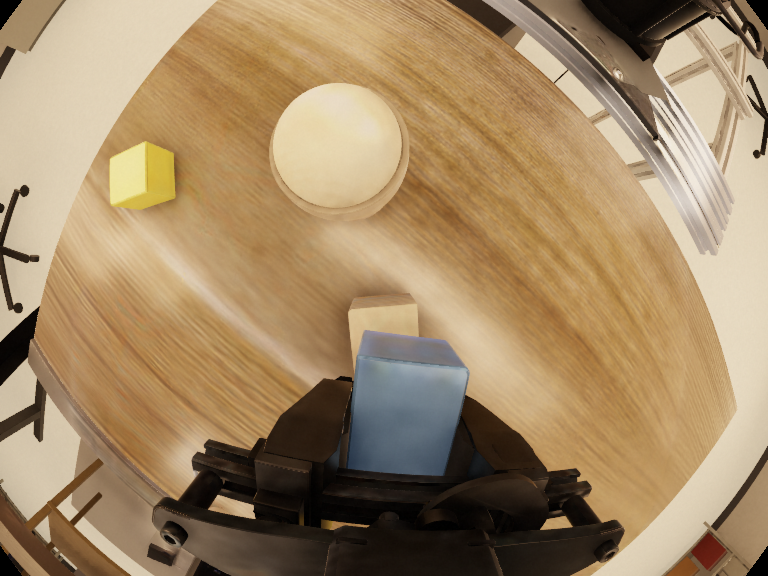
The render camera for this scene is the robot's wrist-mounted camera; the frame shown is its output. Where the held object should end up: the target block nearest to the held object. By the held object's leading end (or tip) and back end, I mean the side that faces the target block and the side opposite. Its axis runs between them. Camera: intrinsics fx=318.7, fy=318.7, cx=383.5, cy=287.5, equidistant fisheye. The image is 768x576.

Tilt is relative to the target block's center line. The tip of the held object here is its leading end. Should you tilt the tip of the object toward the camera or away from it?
toward
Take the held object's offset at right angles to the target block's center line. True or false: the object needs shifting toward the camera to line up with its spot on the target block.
True
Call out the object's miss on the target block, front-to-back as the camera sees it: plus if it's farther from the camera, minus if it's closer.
+5 mm
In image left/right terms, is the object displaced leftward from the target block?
No
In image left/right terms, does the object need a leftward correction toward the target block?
Yes
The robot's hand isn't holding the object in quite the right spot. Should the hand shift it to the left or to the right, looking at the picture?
It should shift it to the left.
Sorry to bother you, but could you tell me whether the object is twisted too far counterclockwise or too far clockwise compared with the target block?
Clockwise
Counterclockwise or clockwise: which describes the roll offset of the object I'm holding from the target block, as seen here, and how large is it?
Clockwise, 11°.
